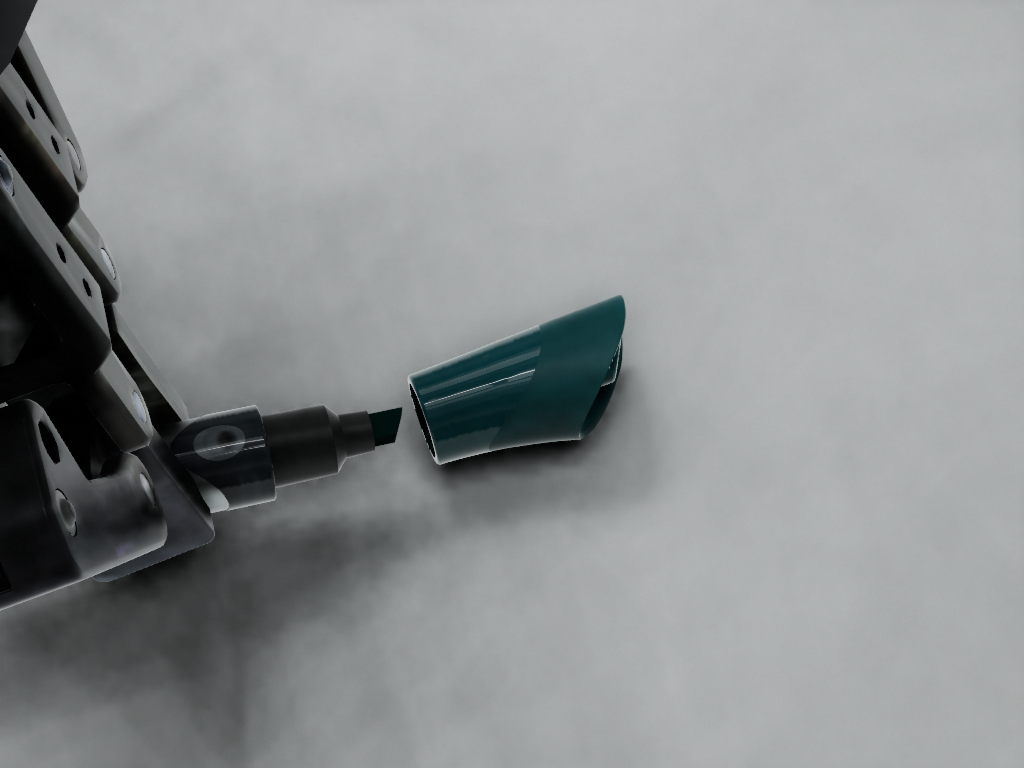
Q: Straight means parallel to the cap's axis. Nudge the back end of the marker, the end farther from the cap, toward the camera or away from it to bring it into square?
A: Away from it

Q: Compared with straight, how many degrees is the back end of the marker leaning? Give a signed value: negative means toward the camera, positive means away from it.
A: -4°

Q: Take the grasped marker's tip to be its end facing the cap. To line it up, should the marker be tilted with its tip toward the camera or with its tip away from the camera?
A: Tilt it 4° with its tip toward the camera.

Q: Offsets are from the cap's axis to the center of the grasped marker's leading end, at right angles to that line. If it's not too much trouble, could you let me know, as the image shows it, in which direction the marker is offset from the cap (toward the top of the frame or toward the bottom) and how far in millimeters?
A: Toward the top of the frame, 1.2 mm

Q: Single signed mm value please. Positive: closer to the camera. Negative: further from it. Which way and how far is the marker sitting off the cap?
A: 4.6

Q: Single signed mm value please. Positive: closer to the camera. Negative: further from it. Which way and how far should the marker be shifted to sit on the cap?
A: -4.6

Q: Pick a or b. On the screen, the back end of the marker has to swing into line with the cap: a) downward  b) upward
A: a

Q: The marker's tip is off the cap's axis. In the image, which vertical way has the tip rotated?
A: Down
